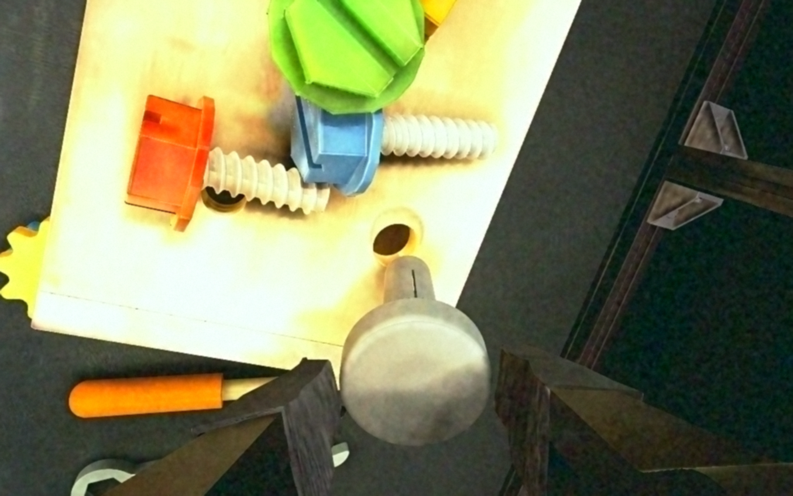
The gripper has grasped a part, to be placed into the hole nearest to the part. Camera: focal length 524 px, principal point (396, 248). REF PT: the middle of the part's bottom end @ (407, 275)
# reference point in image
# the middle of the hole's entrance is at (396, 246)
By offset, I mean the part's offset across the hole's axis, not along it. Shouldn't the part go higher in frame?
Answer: Yes
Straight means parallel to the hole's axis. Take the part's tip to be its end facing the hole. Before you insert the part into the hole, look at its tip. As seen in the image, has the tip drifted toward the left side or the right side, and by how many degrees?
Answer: The right side, 13 degrees
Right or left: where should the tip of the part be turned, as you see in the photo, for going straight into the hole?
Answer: left
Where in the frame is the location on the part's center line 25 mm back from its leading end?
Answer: (410, 316)
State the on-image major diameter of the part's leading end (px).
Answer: 46
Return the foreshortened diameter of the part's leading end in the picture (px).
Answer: 41
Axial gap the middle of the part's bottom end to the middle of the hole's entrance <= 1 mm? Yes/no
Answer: no
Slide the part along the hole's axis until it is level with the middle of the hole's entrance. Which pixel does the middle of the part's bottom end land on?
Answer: (397, 260)
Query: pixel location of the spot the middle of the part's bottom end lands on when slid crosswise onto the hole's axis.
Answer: (406, 260)
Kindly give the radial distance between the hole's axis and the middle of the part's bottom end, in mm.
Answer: 5.1
